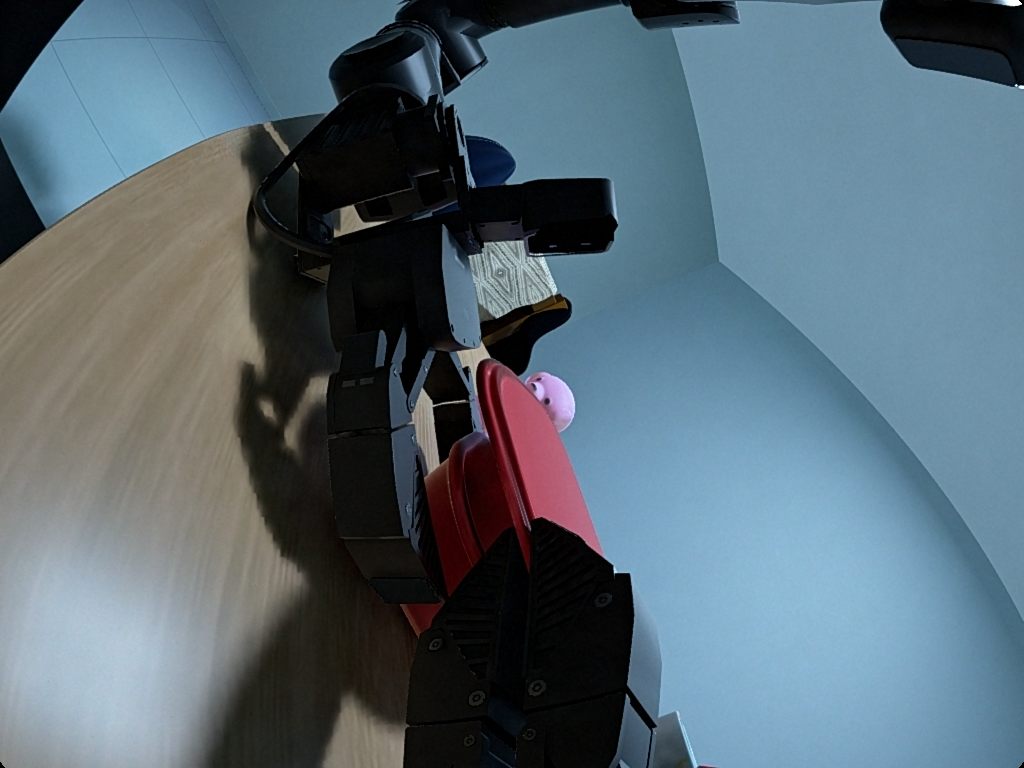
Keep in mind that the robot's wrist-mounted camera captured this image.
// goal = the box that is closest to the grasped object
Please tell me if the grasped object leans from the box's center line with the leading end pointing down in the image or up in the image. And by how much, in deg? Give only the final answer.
up, 0.3°

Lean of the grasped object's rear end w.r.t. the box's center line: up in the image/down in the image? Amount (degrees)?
down, 0.3°

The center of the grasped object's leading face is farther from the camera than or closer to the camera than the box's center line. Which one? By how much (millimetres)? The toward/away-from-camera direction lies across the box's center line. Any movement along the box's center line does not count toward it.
Can't tell exactly from this view: somewhere between 22 mm closer and 12 mm closer. I'd look again from closer, or from another side.

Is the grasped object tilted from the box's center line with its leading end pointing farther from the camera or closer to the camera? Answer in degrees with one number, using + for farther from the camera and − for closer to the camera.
6.7

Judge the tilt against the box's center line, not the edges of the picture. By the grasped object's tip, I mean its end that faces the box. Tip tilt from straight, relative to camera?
6.7° away from the camera.

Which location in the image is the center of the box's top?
[534, 574]

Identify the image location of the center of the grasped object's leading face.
[553, 512]

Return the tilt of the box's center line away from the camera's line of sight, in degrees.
77.4°

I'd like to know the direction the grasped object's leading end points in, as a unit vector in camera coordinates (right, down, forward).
[-0.88, 0.42, 0.22]

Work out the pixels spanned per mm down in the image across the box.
1.9

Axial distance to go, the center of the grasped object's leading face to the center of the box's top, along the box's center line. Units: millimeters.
24 mm

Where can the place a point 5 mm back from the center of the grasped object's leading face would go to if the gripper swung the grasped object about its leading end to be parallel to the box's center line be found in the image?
[563, 509]

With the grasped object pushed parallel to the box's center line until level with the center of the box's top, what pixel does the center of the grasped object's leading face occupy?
[508, 529]
